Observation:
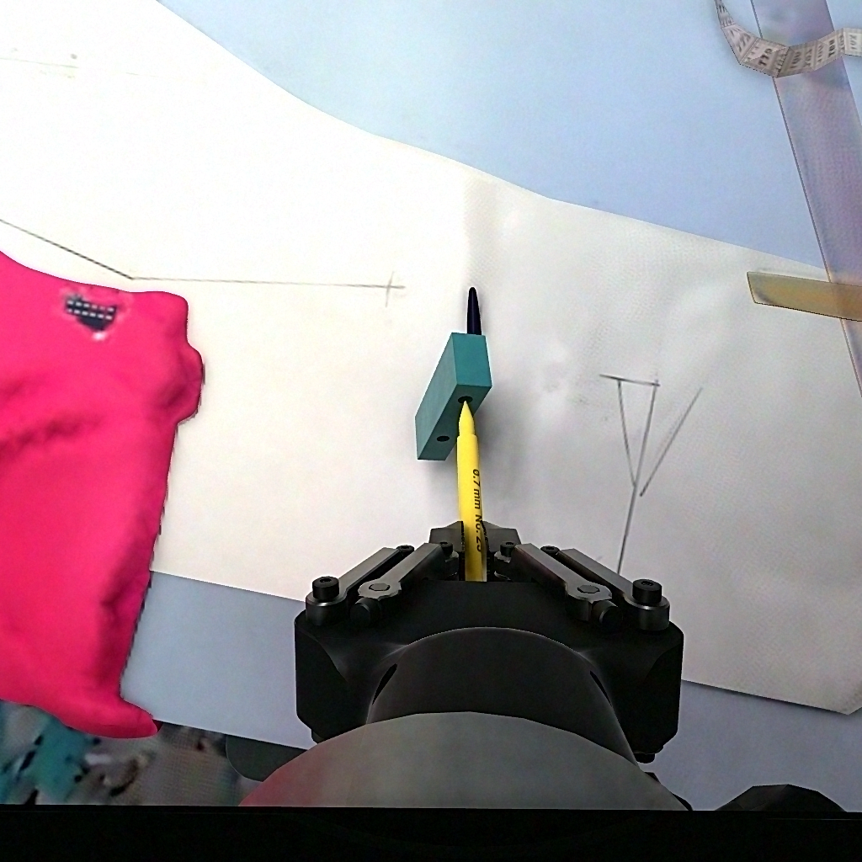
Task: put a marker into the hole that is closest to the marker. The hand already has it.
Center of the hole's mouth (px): (465, 399)
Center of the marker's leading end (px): (465, 400)
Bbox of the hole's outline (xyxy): [457, 396, 472, 403]
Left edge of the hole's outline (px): (457, 400)
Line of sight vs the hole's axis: 60 degrees
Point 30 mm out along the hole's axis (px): (470, 451)
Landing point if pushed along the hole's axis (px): (465, 398)
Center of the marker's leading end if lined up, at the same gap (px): (465, 402)
